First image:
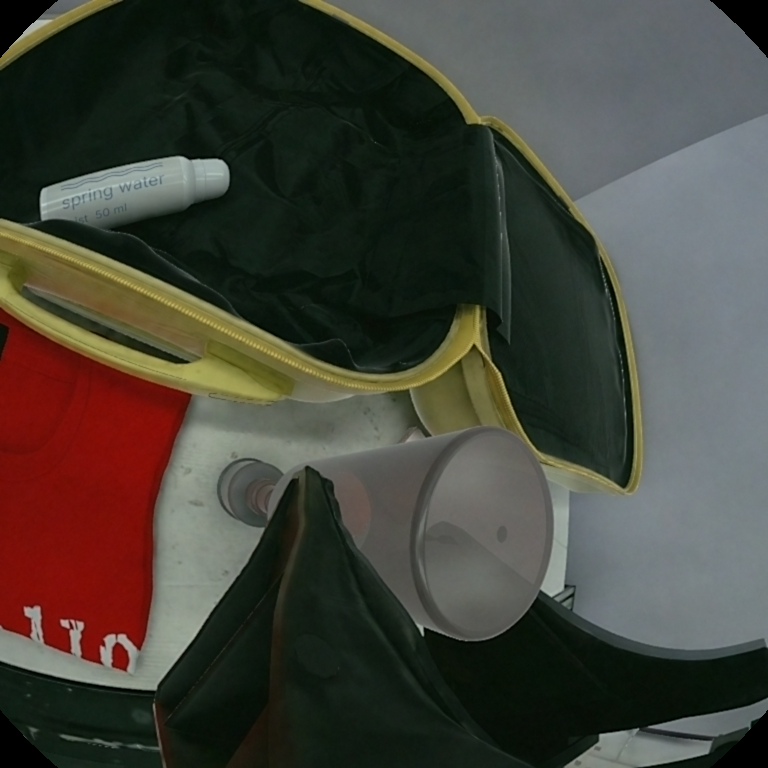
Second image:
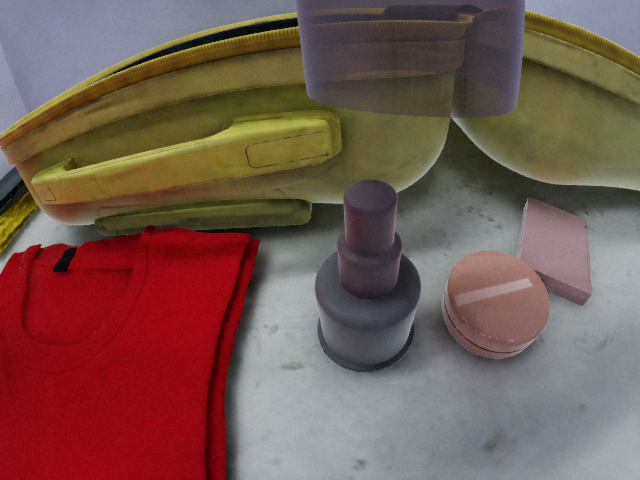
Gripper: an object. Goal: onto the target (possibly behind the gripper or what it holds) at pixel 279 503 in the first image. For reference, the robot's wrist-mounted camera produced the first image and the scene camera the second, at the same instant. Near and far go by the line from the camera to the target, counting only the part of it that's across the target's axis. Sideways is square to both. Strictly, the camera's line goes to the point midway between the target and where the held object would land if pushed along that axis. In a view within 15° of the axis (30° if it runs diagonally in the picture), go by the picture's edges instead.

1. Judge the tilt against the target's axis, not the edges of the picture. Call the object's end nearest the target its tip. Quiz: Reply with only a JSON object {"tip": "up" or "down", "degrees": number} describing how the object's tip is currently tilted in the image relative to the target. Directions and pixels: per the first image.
{"tip": "down", "degrees": 4}
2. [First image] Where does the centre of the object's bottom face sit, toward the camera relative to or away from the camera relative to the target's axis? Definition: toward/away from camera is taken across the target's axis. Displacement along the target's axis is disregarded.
Away
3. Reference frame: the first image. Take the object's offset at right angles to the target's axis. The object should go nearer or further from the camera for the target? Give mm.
Nearer, 10 mm.
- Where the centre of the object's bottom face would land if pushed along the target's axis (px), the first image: (298, 507)
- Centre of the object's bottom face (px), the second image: (412, 86)
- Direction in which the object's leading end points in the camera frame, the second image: [0.10, 0.76, 0.65]
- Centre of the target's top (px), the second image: (370, 192)
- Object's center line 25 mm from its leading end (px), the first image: (349, 519)
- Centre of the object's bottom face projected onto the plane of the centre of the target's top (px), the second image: (405, 190)
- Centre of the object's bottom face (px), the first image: (322, 515)
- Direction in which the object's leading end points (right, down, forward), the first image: [-0.56, 0.26, 0.79]
